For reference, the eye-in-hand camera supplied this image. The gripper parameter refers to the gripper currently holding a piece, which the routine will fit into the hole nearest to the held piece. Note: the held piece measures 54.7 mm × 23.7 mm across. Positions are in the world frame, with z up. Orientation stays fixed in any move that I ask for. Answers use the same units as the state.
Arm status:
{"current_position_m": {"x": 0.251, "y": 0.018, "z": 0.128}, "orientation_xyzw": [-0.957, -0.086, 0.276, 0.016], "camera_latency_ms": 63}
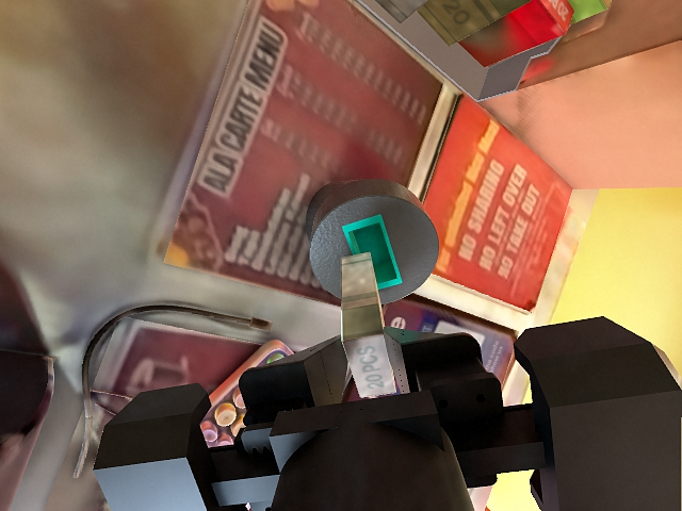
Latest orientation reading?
[-0.957, -0.086, 0.276, 0.016]
